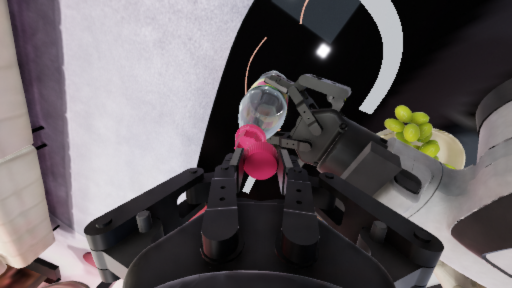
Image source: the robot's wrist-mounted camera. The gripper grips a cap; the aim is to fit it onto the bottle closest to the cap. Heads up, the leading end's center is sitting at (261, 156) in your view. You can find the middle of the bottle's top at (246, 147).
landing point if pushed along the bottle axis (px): (262, 152)
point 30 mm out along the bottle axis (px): (238, 167)
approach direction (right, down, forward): [0.18, -0.51, 0.84]
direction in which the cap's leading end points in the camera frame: [0.04, -0.43, 0.90]

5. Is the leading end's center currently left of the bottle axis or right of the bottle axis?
right

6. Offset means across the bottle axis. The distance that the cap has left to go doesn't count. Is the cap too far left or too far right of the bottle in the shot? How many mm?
Right, 15.0 mm
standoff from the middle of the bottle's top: 6.6 mm
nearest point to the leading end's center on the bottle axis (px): (245, 151)

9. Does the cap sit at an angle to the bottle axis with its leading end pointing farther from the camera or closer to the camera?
farther
